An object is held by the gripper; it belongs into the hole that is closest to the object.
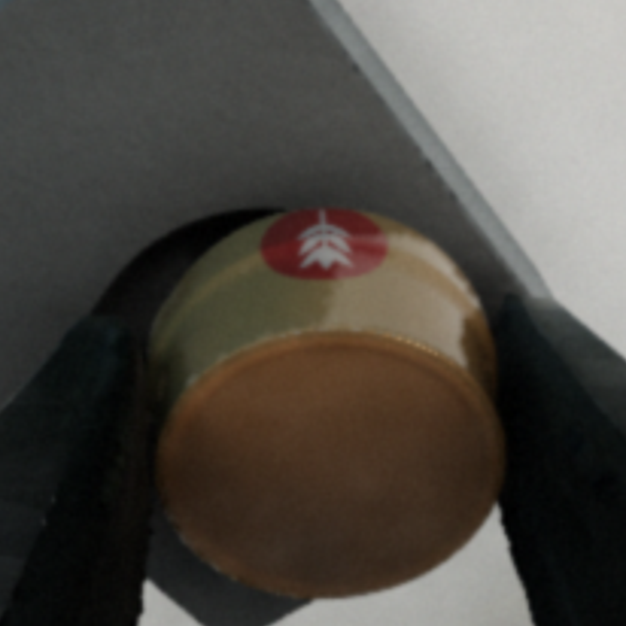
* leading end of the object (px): (320, 355)
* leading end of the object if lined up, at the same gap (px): (261, 390)
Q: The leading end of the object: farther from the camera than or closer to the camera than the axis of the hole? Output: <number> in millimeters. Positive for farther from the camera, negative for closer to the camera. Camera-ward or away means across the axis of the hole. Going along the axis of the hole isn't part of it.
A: -3.5
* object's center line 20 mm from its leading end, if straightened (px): (342, 468)
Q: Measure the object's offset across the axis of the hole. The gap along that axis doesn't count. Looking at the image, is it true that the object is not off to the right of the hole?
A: No
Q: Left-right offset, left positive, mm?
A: -6.8 mm
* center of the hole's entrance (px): (259, 374)
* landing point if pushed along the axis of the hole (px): (316, 339)
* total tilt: 3°
